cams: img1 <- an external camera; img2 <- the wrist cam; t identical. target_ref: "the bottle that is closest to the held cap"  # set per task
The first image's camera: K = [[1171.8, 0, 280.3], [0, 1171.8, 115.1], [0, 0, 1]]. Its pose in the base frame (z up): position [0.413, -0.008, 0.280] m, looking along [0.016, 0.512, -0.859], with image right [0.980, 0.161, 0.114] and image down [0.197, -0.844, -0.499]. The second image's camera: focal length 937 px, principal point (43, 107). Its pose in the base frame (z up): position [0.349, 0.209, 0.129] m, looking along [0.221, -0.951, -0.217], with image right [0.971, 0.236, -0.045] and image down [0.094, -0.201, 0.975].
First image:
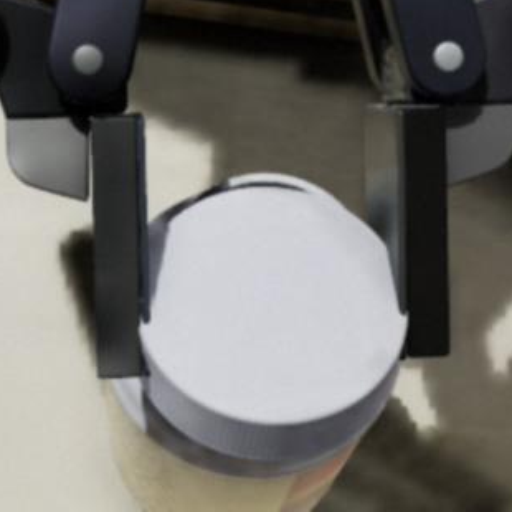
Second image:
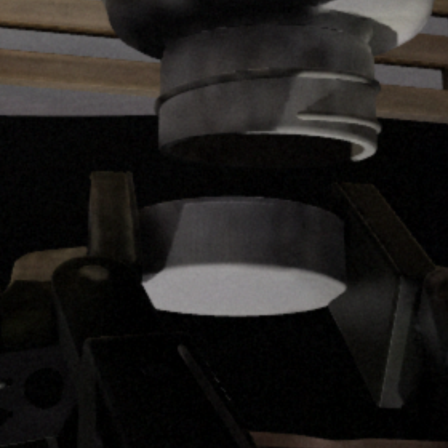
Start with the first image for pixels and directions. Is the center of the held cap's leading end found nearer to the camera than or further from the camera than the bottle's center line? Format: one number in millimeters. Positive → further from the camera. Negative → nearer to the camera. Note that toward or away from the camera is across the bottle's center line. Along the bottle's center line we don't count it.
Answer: -16
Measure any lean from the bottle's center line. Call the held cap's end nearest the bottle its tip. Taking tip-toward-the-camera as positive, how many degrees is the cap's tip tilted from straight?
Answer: 10 degrees
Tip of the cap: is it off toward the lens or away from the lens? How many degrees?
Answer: Toward the lens, 10°
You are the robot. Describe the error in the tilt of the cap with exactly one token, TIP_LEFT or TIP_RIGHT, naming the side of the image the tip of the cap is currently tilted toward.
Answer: TIP_RIGHT
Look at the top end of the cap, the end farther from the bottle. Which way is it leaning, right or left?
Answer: Left
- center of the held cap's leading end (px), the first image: (265, 335)
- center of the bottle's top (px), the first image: (269, 265)
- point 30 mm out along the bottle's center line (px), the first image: (291, 184)
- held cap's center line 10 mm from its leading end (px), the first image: (271, 299)
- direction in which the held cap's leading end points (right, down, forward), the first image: [-0.09, 0.65, 0.75]
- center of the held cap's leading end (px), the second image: (228, 230)
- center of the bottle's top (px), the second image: (265, 152)
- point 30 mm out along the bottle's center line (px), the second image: (266, 339)
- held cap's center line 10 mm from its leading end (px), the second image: (230, 286)
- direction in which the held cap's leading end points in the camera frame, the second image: [0.05, -0.92, 0.39]
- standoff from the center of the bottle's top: 12 mm
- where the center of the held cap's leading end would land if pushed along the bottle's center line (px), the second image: (228, 166)
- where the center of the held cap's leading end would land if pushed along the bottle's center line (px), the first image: (258, 360)
